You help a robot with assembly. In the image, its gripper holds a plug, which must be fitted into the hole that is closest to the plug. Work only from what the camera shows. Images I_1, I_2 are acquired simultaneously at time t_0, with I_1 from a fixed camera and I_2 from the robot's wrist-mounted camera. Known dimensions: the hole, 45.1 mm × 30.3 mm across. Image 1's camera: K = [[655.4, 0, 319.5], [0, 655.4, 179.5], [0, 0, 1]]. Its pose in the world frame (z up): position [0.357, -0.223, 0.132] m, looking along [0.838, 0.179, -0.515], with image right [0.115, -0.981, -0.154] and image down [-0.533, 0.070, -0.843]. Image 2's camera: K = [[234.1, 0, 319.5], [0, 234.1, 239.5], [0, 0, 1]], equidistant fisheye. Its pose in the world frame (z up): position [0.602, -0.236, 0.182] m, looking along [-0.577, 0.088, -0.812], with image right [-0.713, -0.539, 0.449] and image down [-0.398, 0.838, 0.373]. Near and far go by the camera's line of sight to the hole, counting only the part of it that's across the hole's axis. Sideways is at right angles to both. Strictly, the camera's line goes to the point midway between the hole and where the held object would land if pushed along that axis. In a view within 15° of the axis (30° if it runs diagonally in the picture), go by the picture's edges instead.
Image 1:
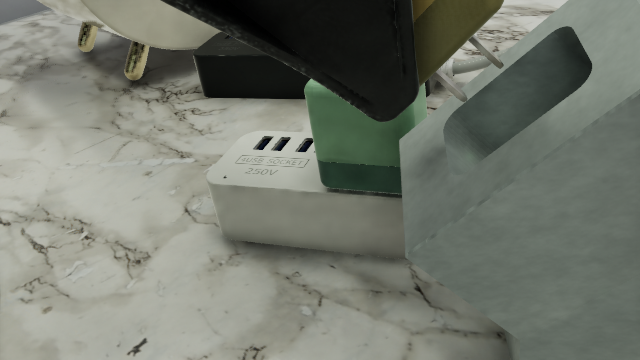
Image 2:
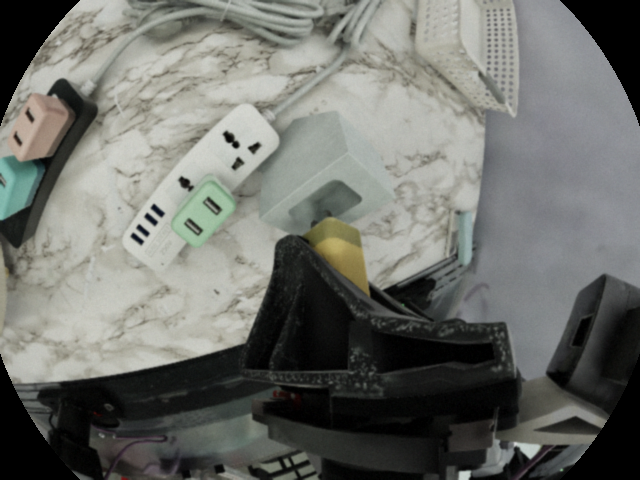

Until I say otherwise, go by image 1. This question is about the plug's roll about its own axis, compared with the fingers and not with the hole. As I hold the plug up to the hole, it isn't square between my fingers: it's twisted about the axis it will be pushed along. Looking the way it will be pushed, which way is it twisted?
Counterclockwise
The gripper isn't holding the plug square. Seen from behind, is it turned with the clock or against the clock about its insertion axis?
It's turned against the clock.
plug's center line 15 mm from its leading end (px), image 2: (322, 236)
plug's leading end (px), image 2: (321, 216)
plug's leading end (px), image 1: (482, 82)
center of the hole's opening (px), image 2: (324, 206)
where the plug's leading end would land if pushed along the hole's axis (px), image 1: (502, 100)
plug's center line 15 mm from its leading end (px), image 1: (444, 46)
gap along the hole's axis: 8.3 mm
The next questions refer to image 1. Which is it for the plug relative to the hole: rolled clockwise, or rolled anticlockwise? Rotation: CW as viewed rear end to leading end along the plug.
anticlockwise
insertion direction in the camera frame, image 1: [0.75, 0.55, 0.37]
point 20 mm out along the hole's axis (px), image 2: (327, 231)
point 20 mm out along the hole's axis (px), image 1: (459, 54)
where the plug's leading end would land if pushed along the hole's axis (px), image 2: (320, 206)
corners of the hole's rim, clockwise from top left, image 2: (284, 213), (335, 176), (365, 200), (315, 229)
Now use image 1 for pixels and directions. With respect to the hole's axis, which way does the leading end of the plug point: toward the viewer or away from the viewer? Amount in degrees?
2° toward
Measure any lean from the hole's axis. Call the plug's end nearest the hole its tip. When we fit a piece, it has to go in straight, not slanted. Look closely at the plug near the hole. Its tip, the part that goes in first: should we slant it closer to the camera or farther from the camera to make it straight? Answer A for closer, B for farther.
B
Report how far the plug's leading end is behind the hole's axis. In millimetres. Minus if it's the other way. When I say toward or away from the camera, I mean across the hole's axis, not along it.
2.7
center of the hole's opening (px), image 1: (509, 100)
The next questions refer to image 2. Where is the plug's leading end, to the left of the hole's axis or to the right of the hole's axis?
left
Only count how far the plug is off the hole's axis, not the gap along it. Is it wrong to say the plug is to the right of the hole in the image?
Yes
